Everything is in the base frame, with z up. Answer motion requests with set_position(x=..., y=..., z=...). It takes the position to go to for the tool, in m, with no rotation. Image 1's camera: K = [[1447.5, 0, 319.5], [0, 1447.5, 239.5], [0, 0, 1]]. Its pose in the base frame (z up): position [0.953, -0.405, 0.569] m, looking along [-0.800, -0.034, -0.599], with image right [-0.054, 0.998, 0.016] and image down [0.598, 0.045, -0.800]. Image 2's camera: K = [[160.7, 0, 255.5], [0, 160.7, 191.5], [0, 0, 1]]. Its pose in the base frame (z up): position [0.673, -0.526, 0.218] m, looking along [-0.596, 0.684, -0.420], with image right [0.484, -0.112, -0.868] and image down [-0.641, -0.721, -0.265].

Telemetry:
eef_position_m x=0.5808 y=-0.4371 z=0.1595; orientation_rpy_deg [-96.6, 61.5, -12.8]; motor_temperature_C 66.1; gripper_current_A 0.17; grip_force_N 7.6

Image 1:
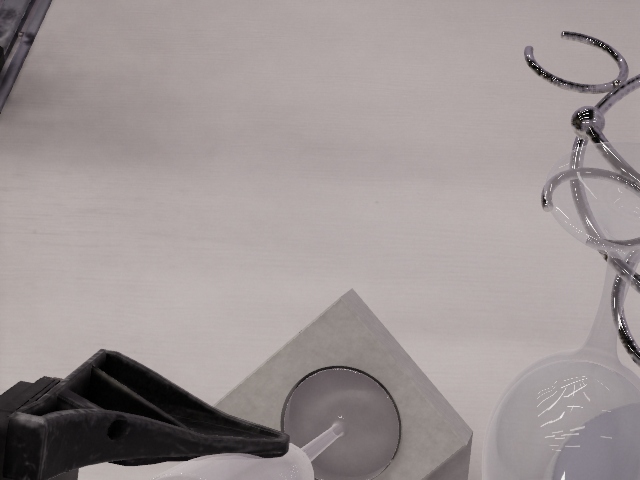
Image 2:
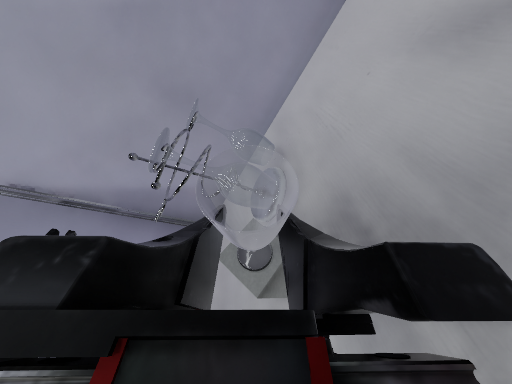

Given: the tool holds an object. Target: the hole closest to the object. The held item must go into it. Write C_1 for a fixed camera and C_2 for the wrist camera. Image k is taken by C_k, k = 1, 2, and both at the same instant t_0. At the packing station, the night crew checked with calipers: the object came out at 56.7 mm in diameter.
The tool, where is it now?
x=0.5808 y=-0.4371 z=0.1595
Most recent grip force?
7.6 N
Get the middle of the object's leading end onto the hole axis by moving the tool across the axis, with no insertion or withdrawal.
set_position(x=0.5810, y=-0.4383, z=0.1588)
